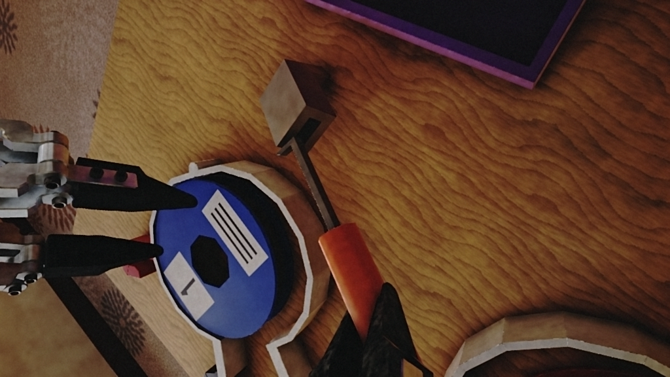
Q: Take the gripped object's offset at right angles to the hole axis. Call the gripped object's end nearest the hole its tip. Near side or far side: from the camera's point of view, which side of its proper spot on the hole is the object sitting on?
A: Far side
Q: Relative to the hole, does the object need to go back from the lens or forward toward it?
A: Forward toward the lens, 2 mm.
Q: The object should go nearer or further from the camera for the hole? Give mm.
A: Nearer, 2 mm.
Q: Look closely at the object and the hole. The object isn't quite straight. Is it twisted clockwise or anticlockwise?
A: clockwise
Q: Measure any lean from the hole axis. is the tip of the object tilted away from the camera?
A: no
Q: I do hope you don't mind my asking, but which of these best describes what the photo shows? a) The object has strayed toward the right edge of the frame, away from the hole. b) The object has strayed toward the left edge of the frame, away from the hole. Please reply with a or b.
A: b
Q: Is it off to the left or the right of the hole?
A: left
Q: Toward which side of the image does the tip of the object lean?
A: Left
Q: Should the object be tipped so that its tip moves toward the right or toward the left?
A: Its tip should move toward the right.
